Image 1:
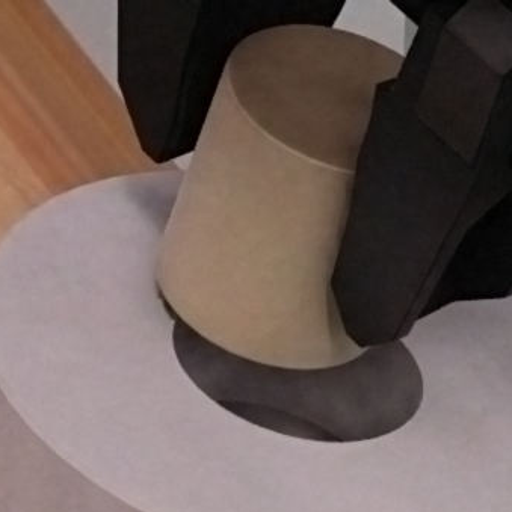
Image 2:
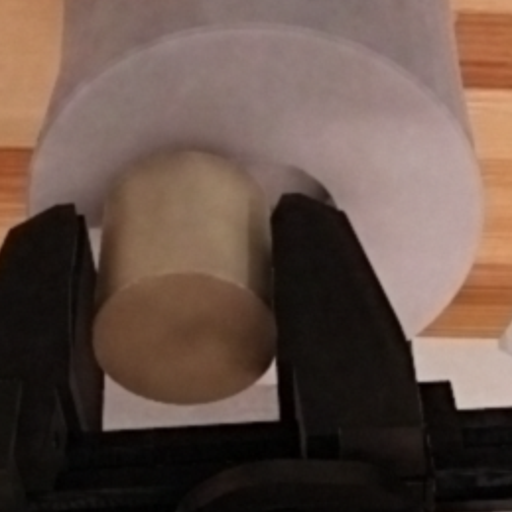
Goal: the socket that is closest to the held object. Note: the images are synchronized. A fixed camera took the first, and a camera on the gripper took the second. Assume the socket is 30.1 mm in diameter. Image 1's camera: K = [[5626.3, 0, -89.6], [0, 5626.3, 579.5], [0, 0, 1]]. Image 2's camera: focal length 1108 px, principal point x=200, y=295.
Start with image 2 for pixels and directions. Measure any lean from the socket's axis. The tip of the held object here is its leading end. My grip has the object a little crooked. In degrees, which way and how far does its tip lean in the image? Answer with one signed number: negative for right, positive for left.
3.8°
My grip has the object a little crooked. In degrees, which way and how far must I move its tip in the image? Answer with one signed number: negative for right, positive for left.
-3.8°
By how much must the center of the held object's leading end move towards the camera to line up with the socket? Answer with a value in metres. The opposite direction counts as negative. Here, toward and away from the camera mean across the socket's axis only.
-0.0024
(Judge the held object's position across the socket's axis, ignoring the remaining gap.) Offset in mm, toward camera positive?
2.4 mm
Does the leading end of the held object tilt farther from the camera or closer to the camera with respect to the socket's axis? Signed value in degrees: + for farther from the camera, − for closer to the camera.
0.5
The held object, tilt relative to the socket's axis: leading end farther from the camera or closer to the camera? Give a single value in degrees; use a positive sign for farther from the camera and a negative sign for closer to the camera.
0.5
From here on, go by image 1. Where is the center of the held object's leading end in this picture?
x=267, y=293
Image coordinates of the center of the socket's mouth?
x=298, y=361
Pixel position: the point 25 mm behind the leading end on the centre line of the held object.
x=330, y=128
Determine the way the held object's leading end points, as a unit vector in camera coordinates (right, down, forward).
[-0.25, 0.72, 0.64]
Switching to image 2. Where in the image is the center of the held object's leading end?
x=187, y=218
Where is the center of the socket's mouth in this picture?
x=251, y=230
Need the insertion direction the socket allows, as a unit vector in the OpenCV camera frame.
[0.07, -0.67, 0.74]
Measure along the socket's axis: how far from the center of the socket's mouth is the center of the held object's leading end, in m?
0.0014 m
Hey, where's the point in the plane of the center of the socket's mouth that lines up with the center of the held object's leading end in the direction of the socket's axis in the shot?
x=187, y=213
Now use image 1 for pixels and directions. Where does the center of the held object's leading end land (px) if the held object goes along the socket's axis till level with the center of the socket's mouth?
x=264, y=302
